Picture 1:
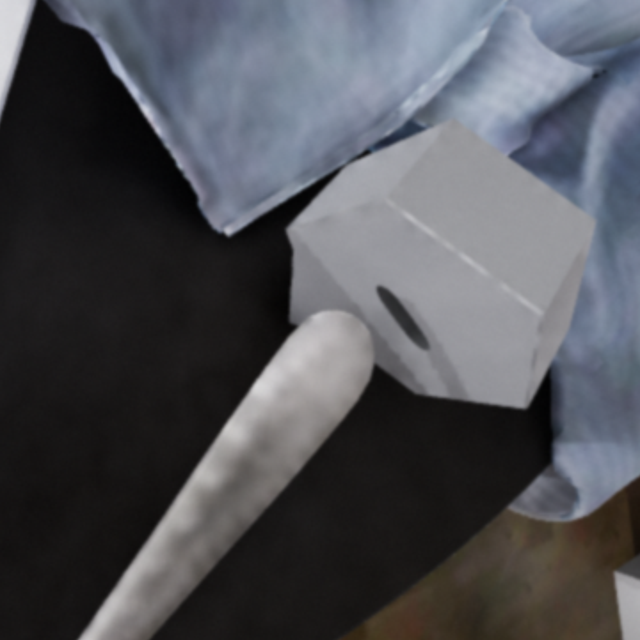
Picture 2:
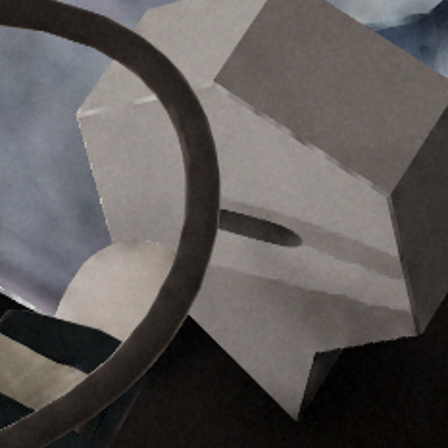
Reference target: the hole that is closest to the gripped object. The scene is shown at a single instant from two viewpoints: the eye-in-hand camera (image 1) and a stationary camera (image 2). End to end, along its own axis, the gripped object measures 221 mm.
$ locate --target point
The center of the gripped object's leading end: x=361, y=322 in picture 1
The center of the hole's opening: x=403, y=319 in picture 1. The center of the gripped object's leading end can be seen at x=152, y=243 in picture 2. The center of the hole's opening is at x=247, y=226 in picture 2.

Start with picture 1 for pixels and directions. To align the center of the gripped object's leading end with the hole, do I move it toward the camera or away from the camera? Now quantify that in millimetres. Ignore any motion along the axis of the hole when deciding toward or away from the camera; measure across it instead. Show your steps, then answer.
Picture 1: leading end at x=361, y=322, hole at x=403, y=319
Picture 2: leading end at x=152, y=243, hole at x=247, y=226
Let g be the gap along the axis, d the offset away from picture 1's camera, and s the offset to the right in picture 1
s ≈ -7.1 mm
In picture 1 it looks 5.7 mm out along the axis: 0.86 g + 0.5 d + 0.02 s = 5.7
In picture 2 it looks -12.0 mm across the axis (right is positive): 0.89 d + 0.46 s = -12.0
Solving: g = 12.5 mm, d = -9.8 mm
Final answer: Away, 9.8 mm
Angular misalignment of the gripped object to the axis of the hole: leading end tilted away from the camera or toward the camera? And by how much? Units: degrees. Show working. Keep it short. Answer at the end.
If it were straight, the gripped object would be seen about 63° from end-on
It's seen about 70° from end-on
Its rear end leans 70 - 63 = 7° away from the camera, so its leading end points toward the camera
Final answer: Toward, 7 degrees
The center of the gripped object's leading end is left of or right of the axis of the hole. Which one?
Left
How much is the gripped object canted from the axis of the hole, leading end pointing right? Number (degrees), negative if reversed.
1
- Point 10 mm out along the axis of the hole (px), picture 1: x=381, y=350
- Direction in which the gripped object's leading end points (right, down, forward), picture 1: [0.59, -0.75, 0.29]
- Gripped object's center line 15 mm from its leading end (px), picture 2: x=117, y=312
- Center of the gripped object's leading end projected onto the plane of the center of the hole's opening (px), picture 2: x=185, y=193
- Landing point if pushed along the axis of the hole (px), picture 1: x=391, y=282
